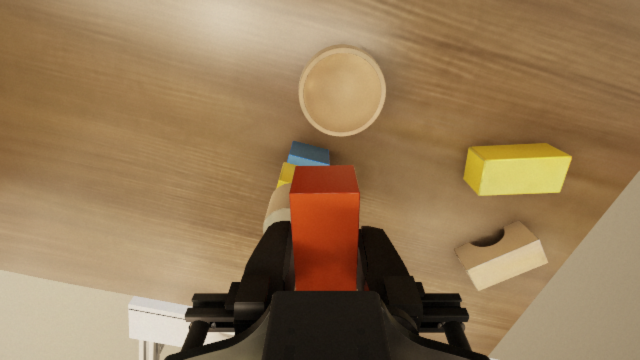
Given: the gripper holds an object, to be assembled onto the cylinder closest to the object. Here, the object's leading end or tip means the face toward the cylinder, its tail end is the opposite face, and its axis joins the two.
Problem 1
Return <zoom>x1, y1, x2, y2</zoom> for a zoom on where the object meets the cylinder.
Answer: <zoom>230, 100, 440, 310</zoom>
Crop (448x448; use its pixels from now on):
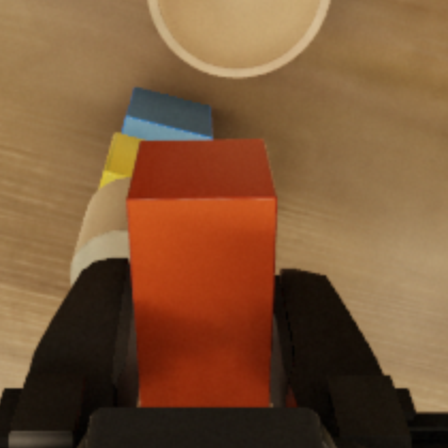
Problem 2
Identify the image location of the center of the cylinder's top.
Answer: (126, 279)
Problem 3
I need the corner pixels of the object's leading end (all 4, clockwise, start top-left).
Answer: (137, 140), (266, 138), (259, 346), (149, 347)
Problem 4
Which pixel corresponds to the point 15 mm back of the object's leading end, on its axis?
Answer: (203, 286)
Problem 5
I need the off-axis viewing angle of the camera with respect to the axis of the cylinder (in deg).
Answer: 37
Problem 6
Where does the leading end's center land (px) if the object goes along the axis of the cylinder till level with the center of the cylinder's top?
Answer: (203, 248)
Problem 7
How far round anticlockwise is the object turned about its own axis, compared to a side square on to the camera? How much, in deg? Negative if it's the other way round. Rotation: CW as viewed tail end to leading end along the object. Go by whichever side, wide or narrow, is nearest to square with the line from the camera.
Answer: -1
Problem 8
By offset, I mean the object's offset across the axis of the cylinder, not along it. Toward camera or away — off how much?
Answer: 12 mm toward the camera.
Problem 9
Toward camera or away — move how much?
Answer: 12 mm away from the camera.
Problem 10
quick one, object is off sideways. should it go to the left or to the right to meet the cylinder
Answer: to the left
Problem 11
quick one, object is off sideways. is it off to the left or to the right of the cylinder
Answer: to the right
